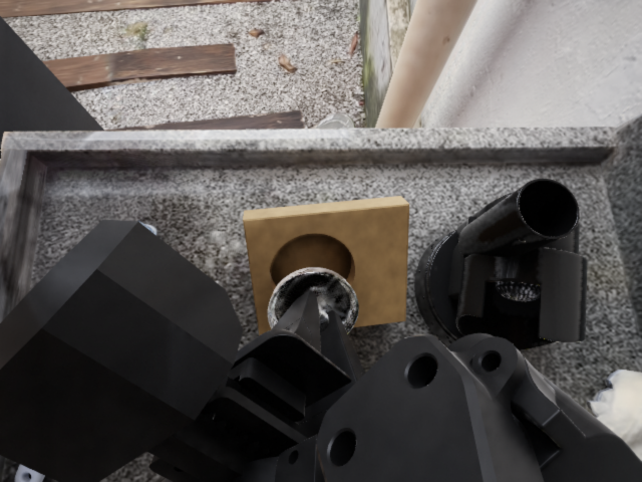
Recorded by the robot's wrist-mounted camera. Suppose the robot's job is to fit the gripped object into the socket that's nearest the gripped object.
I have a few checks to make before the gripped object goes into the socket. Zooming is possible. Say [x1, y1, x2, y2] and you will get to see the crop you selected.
[240, 190, 410, 360]
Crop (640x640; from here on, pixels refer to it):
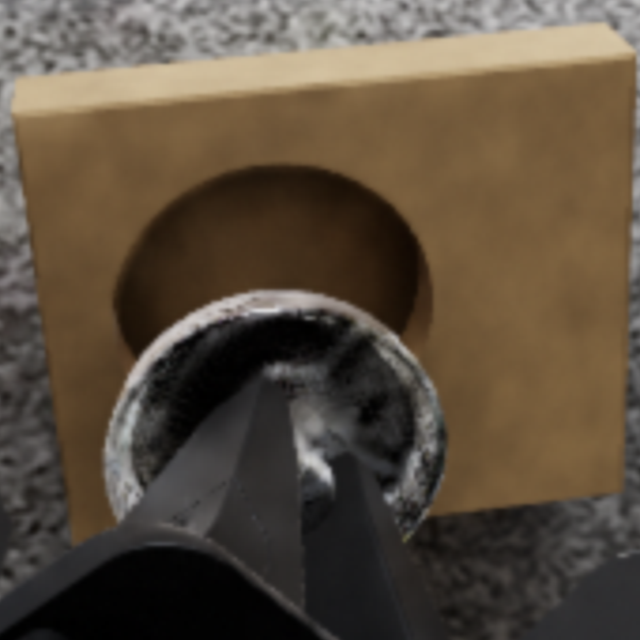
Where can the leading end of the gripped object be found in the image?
[271, 428]
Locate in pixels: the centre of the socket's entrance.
[274, 314]
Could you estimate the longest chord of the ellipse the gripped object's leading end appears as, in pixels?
317
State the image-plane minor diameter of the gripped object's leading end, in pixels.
268
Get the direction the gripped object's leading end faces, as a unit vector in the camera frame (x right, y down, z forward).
[-0.13, -0.39, 0.91]
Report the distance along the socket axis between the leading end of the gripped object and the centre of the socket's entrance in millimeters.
19.1 mm
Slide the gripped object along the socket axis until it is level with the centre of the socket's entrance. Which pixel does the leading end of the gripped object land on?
[257, 359]
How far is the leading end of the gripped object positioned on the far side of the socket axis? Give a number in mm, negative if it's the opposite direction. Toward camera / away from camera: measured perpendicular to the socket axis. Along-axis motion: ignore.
6.7
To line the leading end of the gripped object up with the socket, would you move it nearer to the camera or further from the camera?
nearer
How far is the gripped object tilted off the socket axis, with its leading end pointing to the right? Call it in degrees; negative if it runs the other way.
0
